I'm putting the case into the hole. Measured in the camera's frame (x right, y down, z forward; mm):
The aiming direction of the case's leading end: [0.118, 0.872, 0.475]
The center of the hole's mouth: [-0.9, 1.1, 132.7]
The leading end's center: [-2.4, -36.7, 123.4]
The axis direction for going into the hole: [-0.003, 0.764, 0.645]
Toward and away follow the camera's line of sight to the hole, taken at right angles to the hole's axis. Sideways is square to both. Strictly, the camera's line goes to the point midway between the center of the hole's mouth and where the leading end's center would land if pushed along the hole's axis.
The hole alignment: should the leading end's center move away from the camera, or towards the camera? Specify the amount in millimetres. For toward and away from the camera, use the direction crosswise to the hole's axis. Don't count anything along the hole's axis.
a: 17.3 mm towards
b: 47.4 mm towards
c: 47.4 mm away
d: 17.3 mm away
a
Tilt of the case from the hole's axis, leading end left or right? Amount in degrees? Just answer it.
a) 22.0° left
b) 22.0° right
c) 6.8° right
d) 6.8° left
c
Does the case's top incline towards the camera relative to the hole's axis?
no
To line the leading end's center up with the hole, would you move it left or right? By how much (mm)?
right, 1.4 mm
